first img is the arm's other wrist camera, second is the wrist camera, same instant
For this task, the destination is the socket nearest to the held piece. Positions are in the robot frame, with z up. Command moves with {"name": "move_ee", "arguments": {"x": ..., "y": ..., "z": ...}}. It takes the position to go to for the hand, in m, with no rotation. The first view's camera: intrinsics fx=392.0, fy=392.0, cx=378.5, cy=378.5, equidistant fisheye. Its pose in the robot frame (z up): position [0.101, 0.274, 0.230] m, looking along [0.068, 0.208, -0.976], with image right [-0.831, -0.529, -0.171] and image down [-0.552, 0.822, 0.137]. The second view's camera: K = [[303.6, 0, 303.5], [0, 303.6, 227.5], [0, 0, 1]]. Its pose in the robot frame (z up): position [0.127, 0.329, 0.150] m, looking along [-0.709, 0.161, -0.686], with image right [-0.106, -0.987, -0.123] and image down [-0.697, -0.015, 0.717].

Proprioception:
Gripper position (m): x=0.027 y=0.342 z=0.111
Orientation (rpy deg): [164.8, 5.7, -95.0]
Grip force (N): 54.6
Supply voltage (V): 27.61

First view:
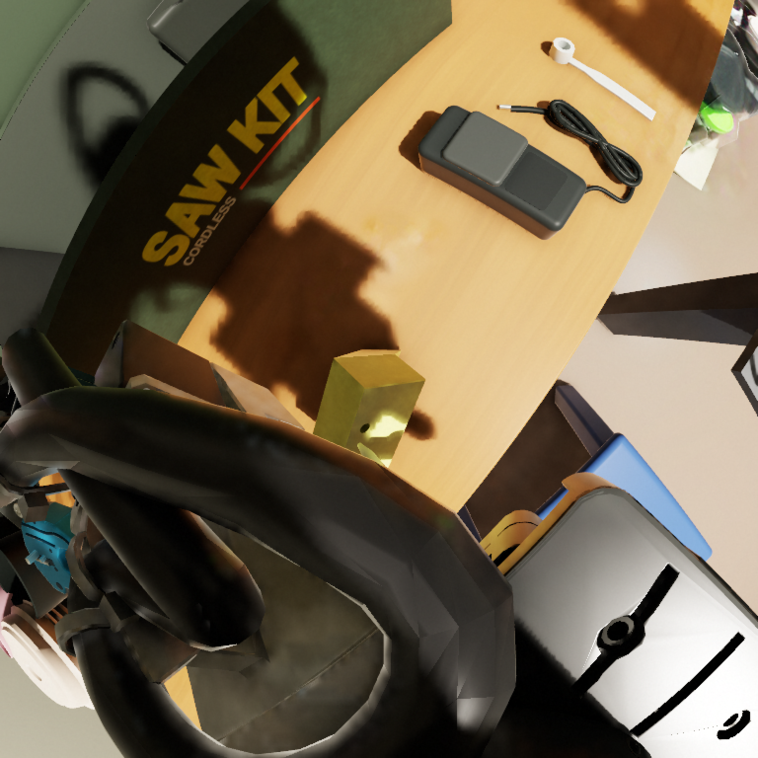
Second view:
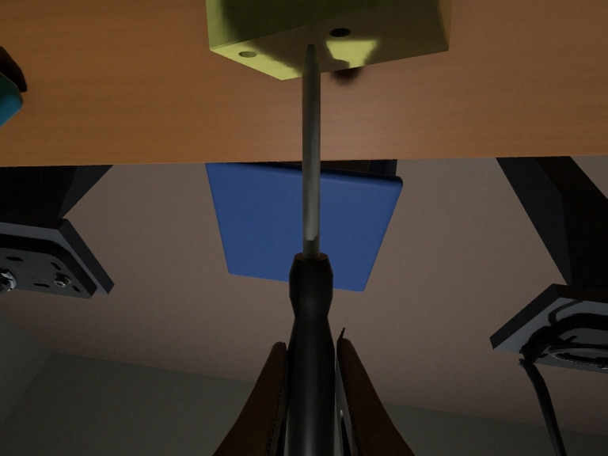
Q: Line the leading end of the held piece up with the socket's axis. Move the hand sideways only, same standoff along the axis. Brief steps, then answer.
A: Now at x=0.027 y=0.342 z=0.111
Move by x=0.000 y=-0.007 z=-0.001
x: 0.027 + 0.000 = 0.027
y: 0.342 - 0.007 = 0.335
z: 0.111 - 0.001 = 0.110
So: {"name": "move_ee", "arguments": {"x": 0.027, "y": 0.335, "z": 0.110}}
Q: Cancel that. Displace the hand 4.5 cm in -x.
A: {"name": "move_ee", "arguments": {"x": -0.018, "y": 0.342, "z": 0.111}}
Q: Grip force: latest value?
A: 54.6 N
